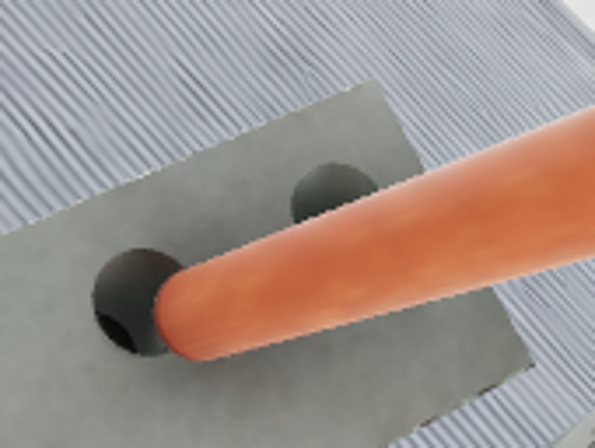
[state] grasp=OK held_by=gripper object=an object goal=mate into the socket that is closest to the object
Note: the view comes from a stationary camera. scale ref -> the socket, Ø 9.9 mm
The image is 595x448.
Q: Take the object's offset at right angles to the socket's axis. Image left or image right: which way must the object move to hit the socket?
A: Image left

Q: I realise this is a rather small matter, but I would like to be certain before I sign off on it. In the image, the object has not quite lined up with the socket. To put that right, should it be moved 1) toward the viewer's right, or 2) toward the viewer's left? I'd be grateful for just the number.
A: 2

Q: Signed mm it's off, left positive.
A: -4.2 mm

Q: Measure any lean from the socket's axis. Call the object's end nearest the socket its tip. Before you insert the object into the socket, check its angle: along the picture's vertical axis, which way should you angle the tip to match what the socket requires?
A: Down

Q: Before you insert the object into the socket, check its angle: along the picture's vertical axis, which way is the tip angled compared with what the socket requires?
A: Up

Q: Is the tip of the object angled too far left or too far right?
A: Too far left

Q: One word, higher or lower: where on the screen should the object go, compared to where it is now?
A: higher

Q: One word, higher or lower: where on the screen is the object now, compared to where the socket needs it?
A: lower
